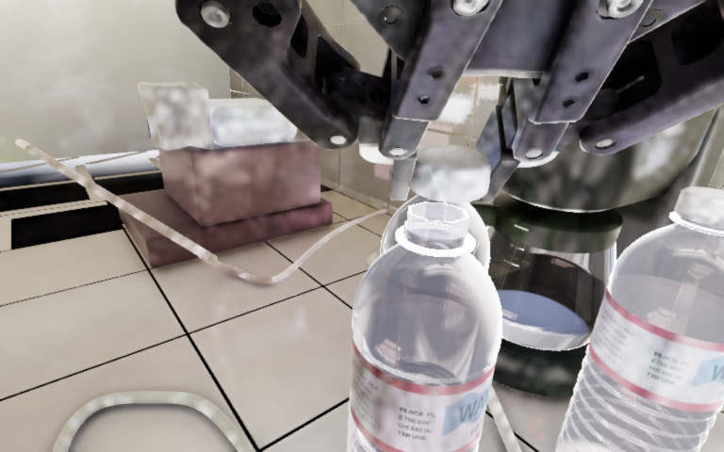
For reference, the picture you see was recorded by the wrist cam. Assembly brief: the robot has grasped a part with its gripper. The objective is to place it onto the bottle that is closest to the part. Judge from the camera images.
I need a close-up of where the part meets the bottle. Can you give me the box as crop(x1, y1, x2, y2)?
crop(350, 120, 500, 270)
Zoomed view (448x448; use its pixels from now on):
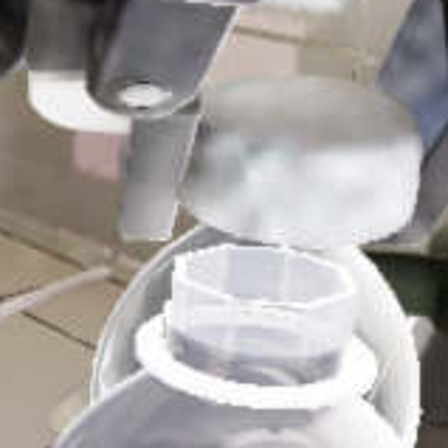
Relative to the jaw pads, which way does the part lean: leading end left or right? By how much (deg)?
0°
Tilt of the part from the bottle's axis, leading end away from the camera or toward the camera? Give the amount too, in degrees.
Away, 9°
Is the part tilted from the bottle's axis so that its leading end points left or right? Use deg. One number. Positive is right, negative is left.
-1
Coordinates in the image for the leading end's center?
[290, 195]
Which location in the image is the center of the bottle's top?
[263, 273]
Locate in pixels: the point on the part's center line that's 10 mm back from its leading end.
[300, 120]
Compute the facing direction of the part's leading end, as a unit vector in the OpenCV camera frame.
[-0.02, 0.86, 0.51]
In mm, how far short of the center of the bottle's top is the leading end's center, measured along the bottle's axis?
10.8 mm
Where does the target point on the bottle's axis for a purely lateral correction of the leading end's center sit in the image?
[273, 193]
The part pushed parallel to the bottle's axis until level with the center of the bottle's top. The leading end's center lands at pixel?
[280, 274]
